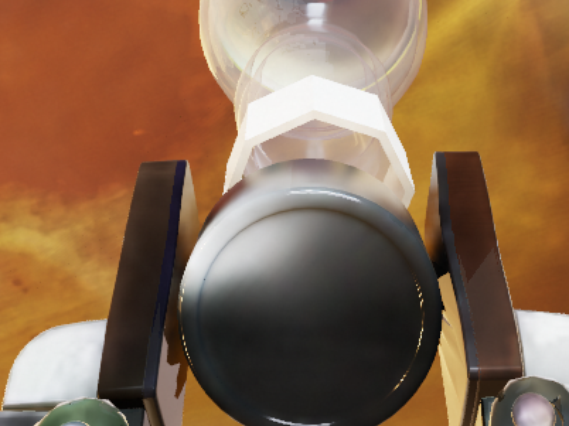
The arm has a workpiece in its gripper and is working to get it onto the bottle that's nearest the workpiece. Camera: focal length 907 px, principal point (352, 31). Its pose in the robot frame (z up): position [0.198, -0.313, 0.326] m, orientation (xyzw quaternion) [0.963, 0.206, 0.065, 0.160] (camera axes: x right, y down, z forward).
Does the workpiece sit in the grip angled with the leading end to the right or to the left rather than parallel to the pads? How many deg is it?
Left, 1 deg
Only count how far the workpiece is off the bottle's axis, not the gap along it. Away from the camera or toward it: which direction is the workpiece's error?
Away from the camera.
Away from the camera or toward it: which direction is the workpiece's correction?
Toward the camera.
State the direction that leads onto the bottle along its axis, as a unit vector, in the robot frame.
[0.00, 0.00, -1.00]
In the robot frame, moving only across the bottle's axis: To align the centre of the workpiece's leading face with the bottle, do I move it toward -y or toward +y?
+y
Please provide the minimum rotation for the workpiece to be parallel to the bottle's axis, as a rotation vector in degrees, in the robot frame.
[12, 6, 0]
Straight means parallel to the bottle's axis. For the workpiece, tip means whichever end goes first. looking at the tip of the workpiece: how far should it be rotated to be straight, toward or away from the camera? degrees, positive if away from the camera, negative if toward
-13°
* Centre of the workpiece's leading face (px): (309, 270)
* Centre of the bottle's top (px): (318, 197)
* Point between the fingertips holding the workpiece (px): (310, 191)
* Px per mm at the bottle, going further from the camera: 5.7
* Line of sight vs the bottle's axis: 30 deg
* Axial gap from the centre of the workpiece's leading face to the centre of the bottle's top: 7.6 mm
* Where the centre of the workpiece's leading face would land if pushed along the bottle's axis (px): (309, 242)
